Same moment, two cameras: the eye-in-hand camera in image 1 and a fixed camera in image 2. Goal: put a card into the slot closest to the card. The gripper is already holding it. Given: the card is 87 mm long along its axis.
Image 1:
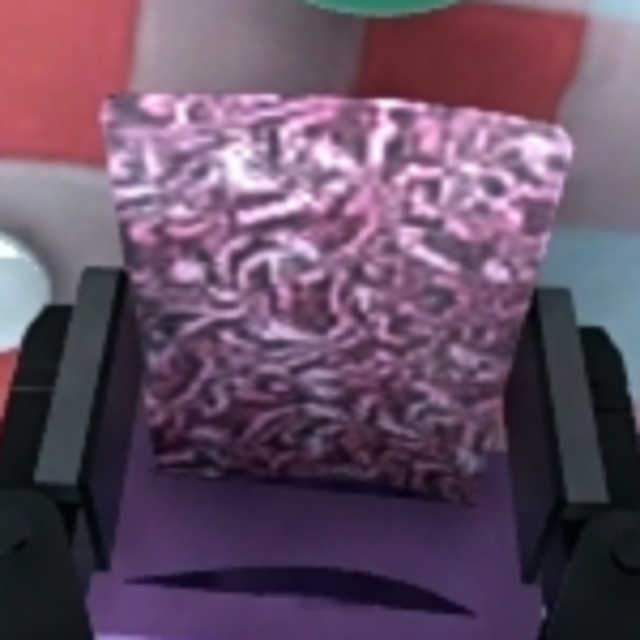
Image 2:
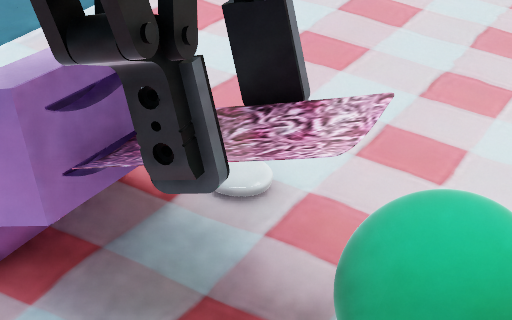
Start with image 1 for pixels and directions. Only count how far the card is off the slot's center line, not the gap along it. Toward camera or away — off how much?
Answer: 2.6 mm toward the camera.
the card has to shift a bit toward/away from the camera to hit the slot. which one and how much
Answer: away, 2.6 mm
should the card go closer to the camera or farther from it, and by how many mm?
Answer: farther from the camera, 2.6 mm
